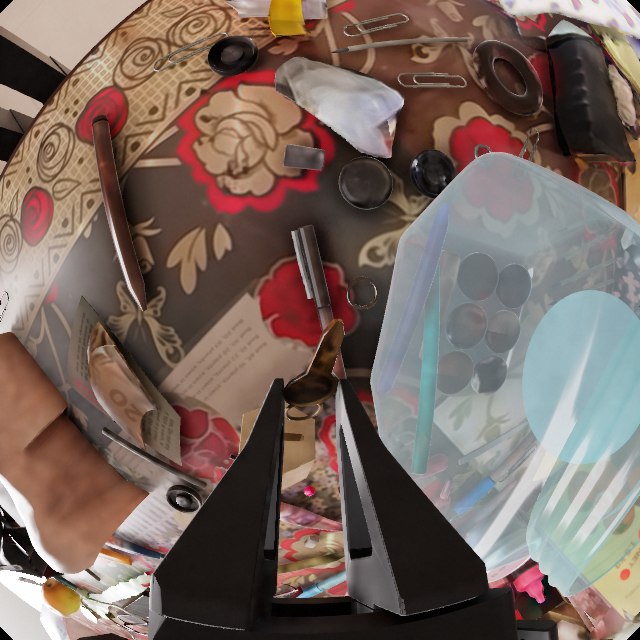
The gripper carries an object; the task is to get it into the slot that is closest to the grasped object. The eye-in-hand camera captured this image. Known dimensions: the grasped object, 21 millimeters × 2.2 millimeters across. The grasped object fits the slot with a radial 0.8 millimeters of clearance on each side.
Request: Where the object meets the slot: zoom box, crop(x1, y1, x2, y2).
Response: crop(210, 280, 400, 470)
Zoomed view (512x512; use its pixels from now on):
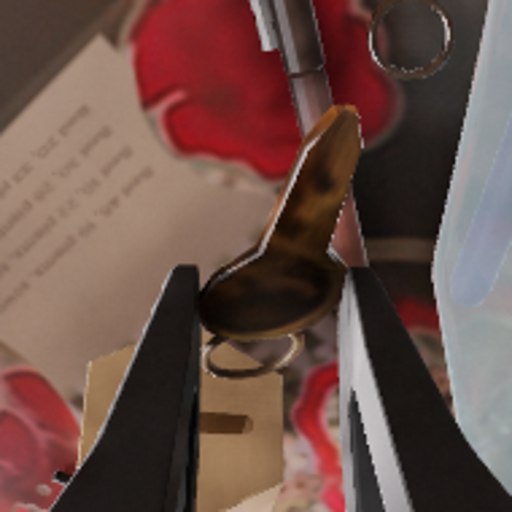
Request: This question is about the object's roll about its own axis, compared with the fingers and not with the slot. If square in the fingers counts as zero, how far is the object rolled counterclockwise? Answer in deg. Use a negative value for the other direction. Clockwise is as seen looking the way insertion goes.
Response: 12.5
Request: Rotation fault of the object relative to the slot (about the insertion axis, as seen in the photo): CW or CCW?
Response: CCW
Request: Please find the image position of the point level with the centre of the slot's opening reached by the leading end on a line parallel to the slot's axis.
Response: (236, 403)
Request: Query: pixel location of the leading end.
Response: (241, 376)
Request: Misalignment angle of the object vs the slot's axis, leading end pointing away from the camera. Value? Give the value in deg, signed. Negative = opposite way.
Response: -6.6
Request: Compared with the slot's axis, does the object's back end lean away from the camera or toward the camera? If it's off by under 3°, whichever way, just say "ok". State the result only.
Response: Away
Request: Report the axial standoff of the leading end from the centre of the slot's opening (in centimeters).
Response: 1.11 cm
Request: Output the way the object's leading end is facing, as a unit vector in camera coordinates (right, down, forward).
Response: [-0.24, 0.74, 0.63]
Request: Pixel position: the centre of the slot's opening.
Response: (183, 421)
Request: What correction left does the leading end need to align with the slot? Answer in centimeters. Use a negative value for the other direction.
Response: 0.81
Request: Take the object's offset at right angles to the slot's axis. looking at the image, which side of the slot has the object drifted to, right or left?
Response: right
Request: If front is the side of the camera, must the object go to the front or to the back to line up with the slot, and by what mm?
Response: To the front, 4.5 mm.
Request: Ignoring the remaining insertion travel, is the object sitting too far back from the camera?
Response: Yes.
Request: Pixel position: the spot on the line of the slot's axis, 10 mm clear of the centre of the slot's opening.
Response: (184, 398)
